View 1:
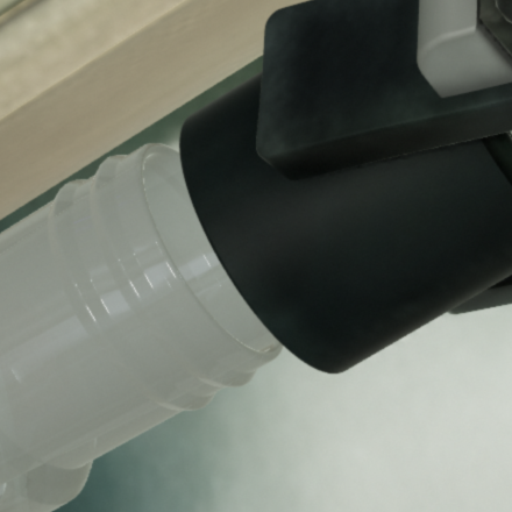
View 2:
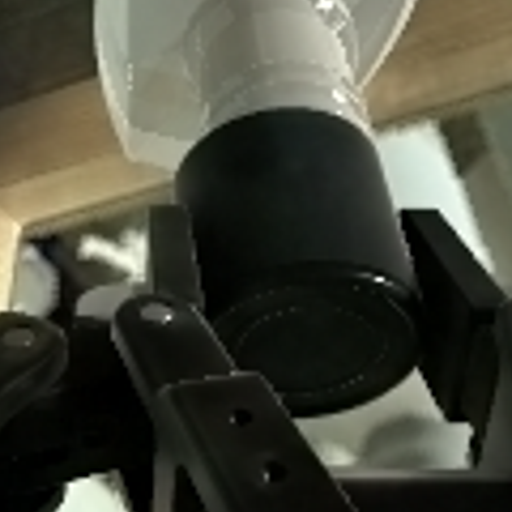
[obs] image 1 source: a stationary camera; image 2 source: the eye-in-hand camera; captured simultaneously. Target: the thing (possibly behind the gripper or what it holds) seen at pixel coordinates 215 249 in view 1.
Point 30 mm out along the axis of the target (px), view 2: (308, 283)
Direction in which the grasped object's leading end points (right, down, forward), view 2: [-0.01, -0.69, 0.72]
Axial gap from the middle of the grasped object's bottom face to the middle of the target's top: 6.3 mm

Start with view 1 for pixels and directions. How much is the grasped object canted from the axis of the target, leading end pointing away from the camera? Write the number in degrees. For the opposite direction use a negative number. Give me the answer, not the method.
1
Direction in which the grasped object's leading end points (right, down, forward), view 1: [-0.85, 0.46, 0.26]
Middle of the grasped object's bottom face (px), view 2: (276, 188)
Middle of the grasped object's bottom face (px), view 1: (267, 244)
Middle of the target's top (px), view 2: (288, 171)

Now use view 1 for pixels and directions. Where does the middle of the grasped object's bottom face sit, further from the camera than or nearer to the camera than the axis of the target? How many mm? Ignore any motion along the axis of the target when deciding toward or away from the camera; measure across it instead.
1.9 mm further
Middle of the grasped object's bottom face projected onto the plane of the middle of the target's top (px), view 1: (230, 266)
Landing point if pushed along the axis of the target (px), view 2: (272, 166)
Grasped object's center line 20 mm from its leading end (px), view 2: (289, 262)
